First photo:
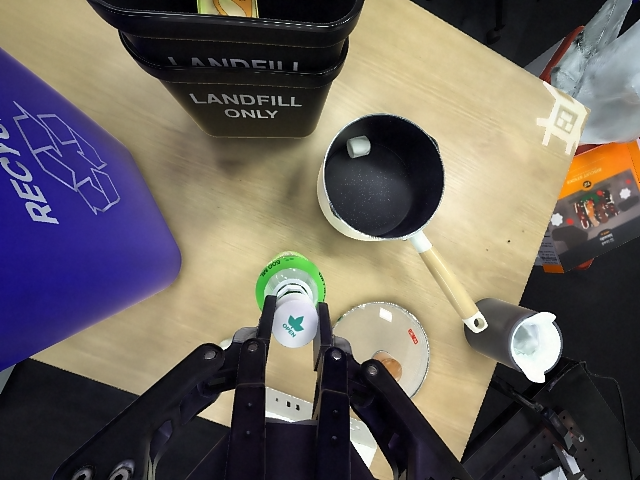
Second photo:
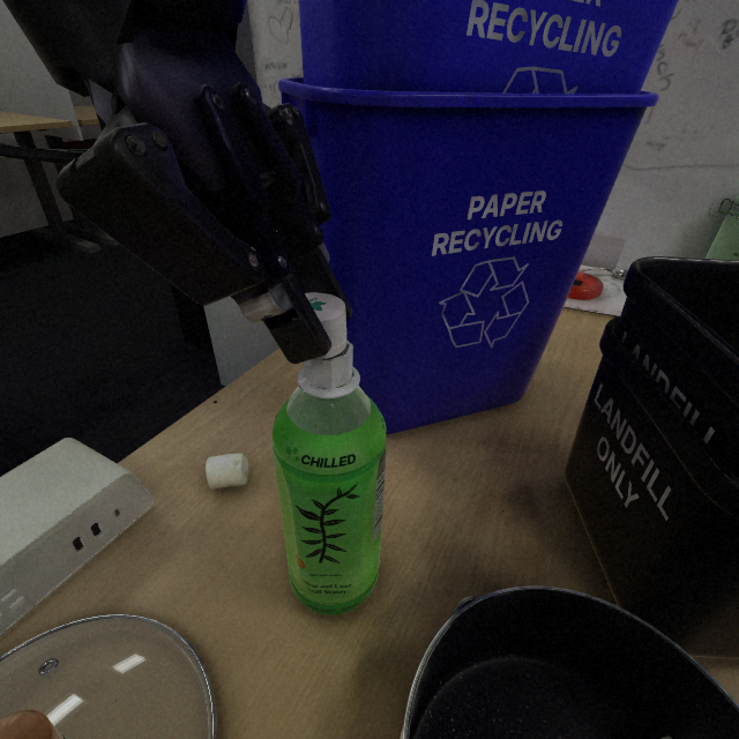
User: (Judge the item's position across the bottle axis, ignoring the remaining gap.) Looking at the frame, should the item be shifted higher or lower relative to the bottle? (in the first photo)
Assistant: Higher
